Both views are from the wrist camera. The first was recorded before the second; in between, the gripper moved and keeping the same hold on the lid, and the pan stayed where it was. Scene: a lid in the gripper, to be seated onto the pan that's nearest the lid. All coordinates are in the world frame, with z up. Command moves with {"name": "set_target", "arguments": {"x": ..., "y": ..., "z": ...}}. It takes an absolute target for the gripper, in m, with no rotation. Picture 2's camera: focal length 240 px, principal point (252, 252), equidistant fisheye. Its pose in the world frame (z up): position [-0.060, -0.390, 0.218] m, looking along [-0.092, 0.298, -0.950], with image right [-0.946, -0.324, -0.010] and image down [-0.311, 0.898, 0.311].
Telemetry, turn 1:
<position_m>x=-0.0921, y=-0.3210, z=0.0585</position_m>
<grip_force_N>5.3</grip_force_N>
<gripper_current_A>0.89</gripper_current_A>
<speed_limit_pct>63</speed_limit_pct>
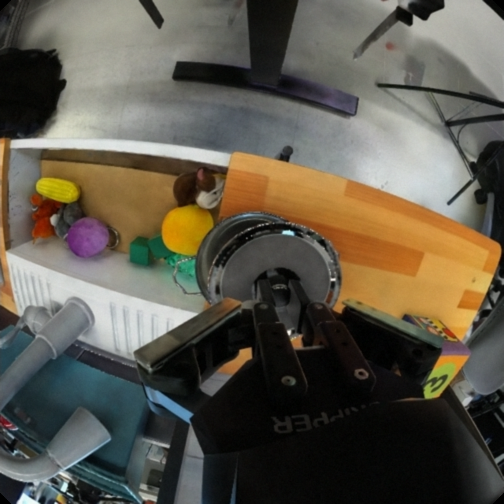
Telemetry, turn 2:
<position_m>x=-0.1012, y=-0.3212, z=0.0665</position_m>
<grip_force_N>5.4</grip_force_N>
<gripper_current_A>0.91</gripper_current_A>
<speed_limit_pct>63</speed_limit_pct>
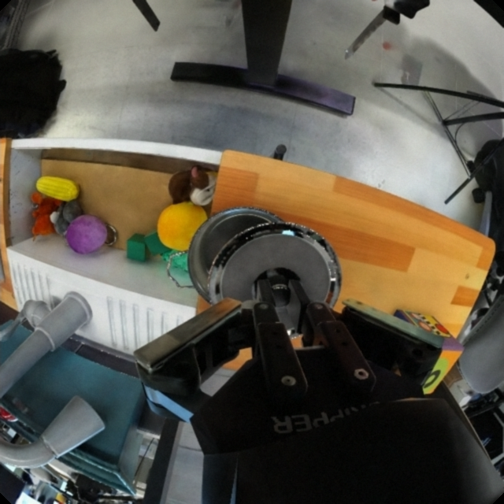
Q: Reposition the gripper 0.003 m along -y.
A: {"name": "set_target", "arguments": {"x": -0.1012, "y": -0.3242, "z": 0.0665}}
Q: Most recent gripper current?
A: 0.91 A
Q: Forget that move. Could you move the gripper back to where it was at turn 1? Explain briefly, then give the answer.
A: Now at x=-0.1012, y=-0.3212, z=0.0665
Move by x=0.0091, y=0.0002, z=-0.0080
x: -0.1012 + 0.0091 = -0.0921
y: -0.3212 + 0.0002 = -0.3210
z: 0.0665 - 0.0080 = 0.0585
Answer: {"name": "set_target", "arguments": {"x": -0.0921, "y": -0.3210, "z": 0.0585}}
